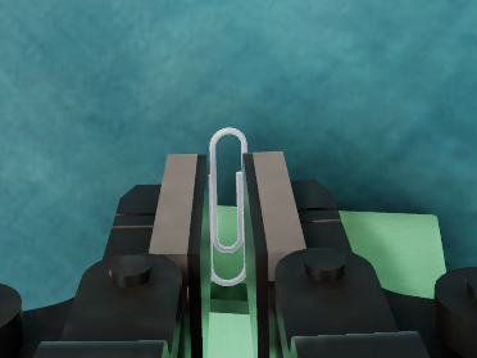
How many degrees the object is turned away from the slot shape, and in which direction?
18° counterclockwise
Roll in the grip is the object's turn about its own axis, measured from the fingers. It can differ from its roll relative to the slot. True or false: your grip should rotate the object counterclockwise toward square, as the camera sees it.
False
